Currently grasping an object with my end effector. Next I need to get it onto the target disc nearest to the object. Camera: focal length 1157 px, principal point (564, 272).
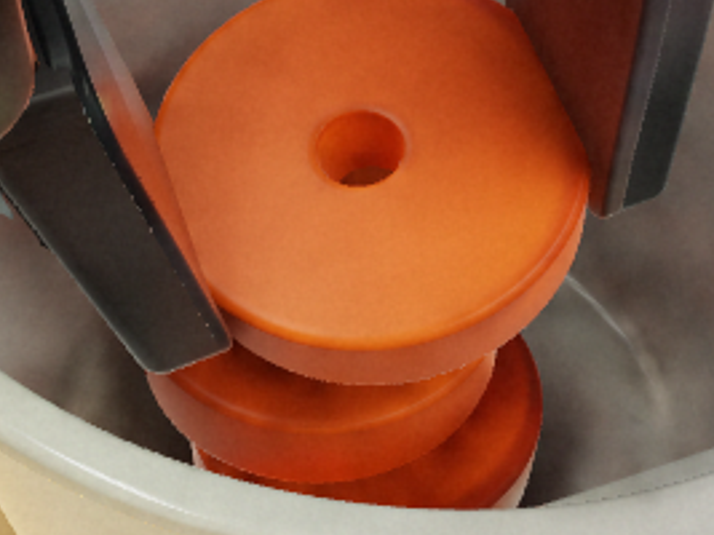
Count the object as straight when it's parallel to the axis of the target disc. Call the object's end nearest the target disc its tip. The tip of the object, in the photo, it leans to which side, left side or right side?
right
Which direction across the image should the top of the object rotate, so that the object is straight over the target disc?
Right
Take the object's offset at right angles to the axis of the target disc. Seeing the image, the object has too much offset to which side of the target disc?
The right
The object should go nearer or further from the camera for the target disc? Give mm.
Further, 2.0 mm.
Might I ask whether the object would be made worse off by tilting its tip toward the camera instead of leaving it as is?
No
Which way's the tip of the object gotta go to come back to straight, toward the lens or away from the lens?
Toward
